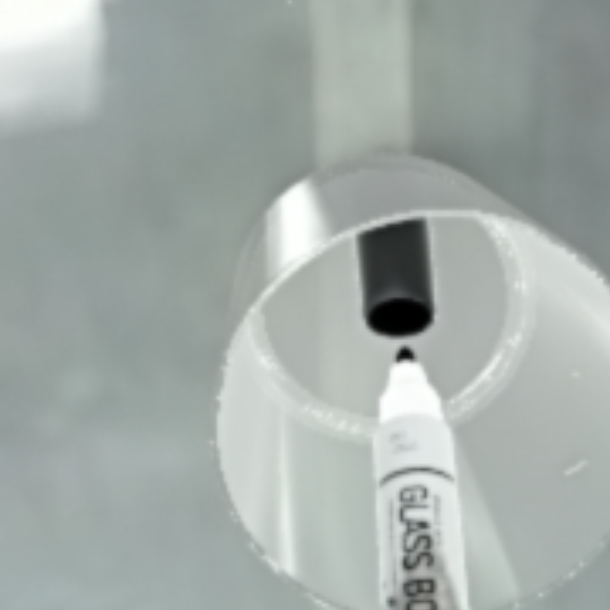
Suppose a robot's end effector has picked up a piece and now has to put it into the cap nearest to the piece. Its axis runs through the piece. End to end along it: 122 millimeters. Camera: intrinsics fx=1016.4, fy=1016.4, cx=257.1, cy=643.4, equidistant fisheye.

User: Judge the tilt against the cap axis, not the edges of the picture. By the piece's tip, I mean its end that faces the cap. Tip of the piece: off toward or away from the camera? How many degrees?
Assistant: Away, 6°
